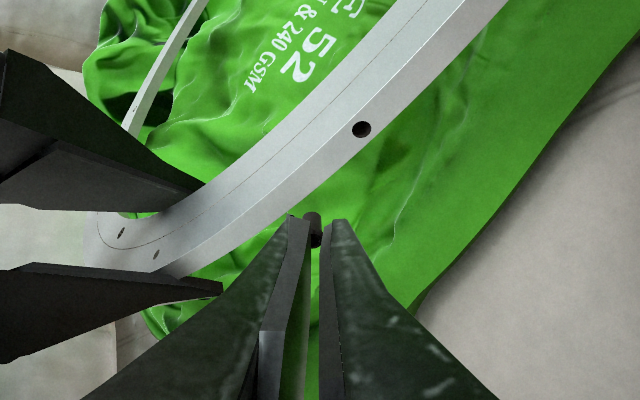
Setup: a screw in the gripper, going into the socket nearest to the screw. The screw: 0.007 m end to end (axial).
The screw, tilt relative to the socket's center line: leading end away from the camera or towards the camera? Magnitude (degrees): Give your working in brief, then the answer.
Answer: If it were straight, the screw would be seen about 41° from end-on
It's seen about 41° from end-on
Its rear end leans 41 - 41 = 0°
Answer: 0°
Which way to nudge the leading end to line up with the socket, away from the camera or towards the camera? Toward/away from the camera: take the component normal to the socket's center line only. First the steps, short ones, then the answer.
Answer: Leading end at (311, 219), socket at (361, 129)
Gap along the axis ≈ 16.7 mm
Pushed straight in, it lands at (306, 173)
Its miss has a component of 32.5 px away from the camera
Scale that way ≈ 3.57 px/mm
Offset = 32.5 / 3.57 = 9.1 mm
Answer: Towards
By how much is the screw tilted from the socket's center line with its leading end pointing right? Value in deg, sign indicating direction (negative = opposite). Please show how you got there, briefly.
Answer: Leading end at (311, 219)
10 mm back along its center line: (312, 251)
If it were straight, that would be at (315, 251)
The difference has a component of 2.8 px left
At about 4.99 px/mm, that's 2.8 / 4.99 = 0.6 mm
Its rear end leans asin(0.6 / 10) = 3° that way, so its leading end points right
Answer: 3
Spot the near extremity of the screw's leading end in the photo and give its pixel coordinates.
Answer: (309, 211)
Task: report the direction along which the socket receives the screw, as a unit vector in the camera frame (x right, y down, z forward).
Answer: [-0.09, -0.62, 0.78]
